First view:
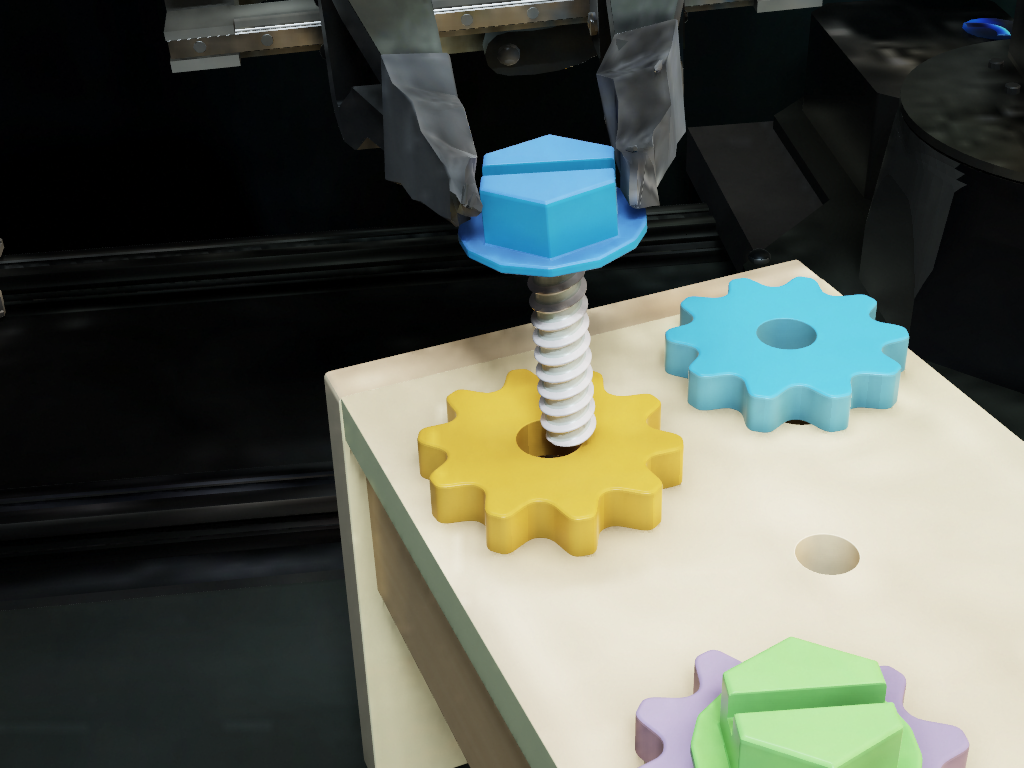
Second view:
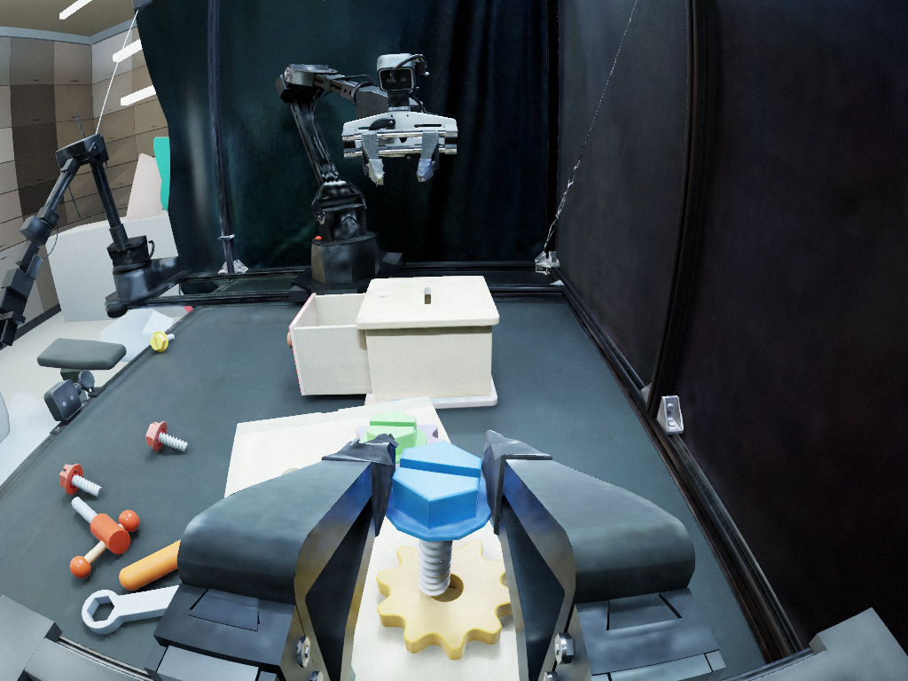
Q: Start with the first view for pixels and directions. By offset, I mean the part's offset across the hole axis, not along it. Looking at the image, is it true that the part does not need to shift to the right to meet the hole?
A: Yes
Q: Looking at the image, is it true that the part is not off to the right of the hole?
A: No
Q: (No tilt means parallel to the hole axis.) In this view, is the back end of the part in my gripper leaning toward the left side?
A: Yes
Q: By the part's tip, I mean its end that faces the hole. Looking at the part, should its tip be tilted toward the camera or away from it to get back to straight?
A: toward
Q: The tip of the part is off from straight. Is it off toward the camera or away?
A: away
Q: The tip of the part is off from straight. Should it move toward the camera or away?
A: toward
